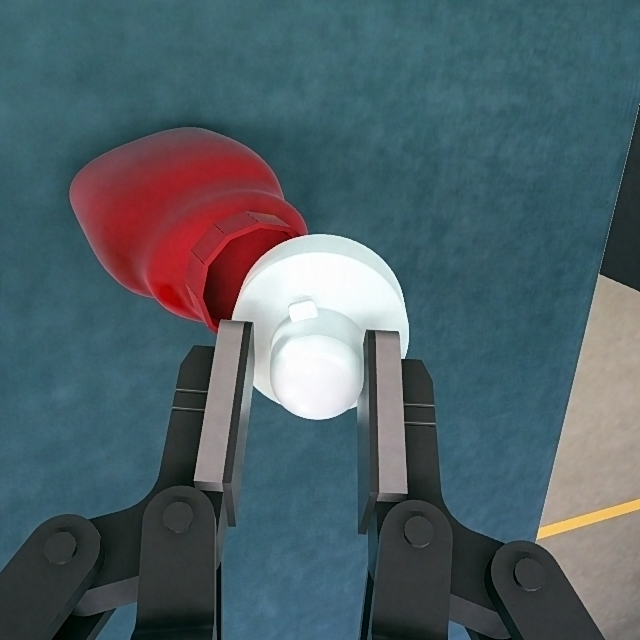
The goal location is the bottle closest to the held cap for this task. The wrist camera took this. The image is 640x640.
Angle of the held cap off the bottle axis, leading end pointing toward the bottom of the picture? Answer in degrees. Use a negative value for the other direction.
-1

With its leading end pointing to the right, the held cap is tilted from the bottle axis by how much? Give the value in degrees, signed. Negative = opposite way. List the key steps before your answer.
Leading end at [321, 312]
30 mm back along its center line: [317, 370]
If it were straight, that would be at [377, 363]
The difference has a component of 55.7 px to the left
At about 4.26 px/mm, that's 55.7 / 4.26 = 13.1 mm
Its tail end leans asin(13.1 / 30) = 26° that way, so its leading end points to the right
Final answer: +26

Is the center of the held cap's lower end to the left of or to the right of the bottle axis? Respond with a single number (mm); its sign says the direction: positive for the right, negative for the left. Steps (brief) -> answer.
Leading end at [321, 312], bottle at [262, 288]
Gap along the axis ≈ 20.7 mm
Pushed straight on, it lands at [290, 285]
Its miss has a component of 28.1 px to the right
Scale that way ≈ 3.45 px/mm
Offset = 28.1 / 3.45 = 8.1 mm
Final answer: +8.1
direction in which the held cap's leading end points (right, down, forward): [0.03, -0.42, 0.91]
